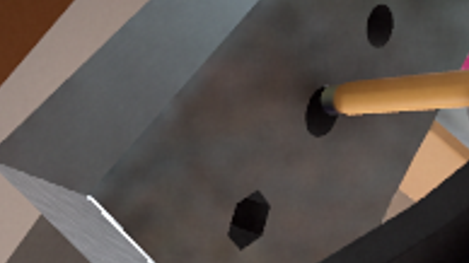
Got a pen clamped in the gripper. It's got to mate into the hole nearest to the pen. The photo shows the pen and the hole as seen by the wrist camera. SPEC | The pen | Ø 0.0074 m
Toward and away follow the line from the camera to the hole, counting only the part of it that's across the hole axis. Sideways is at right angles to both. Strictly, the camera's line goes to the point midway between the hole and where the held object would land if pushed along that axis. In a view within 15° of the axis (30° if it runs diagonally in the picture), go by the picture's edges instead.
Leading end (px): [328, 99]
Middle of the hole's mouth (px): [322, 111]
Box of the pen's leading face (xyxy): [317, 85, 338, 114]
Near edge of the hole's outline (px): [306, 108]
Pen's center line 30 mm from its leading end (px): [418, 92]
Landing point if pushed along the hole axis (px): [325, 99]
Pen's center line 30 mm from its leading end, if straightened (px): [427, 118]
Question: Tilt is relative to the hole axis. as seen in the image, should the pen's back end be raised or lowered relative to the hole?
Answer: it should be lowered.
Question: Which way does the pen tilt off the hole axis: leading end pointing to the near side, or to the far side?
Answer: Far side
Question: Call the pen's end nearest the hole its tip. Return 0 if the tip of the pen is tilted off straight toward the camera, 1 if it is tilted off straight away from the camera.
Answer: 1
